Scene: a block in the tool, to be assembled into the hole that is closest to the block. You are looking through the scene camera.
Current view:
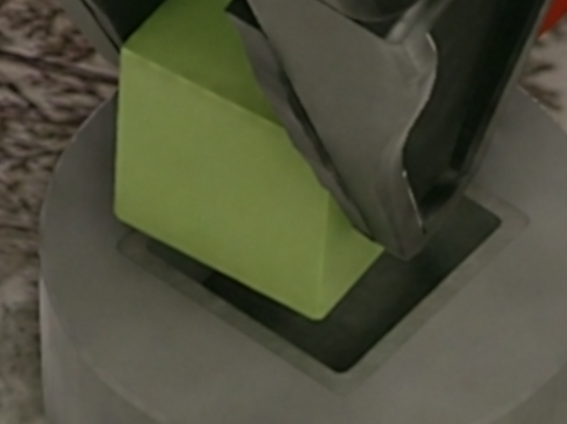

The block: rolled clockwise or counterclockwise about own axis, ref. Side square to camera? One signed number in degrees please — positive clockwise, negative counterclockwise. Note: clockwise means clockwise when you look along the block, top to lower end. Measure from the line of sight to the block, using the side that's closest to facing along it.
30.1
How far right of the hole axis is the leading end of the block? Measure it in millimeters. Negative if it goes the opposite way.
-4.2
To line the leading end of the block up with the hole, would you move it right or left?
Right
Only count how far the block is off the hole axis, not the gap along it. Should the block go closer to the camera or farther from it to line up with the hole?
Closer
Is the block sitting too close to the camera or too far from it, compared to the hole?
Too far
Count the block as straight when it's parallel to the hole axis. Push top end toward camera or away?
toward
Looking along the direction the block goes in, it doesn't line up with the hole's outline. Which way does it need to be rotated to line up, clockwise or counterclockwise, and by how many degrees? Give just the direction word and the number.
clockwise 6.4
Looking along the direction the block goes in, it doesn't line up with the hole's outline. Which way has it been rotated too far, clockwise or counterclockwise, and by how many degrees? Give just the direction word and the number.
counterclockwise 6.4
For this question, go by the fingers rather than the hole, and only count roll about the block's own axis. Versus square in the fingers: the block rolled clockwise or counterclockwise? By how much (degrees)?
Counterclockwise, 7.4°
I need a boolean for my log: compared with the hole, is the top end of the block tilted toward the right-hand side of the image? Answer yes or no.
yes
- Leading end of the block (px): (282, 198)
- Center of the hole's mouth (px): (323, 233)
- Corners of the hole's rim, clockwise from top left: (140, 245), (305, 95), (506, 221), (342, 377)
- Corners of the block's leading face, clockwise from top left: (247, 74), (453, 177), (319, 326), (110, 219)
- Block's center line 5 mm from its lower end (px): (285, 164)
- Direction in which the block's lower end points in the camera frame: [-0.04, 0.66, 0.75]
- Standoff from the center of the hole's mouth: 1.6 mm
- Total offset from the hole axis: 5.3 mm
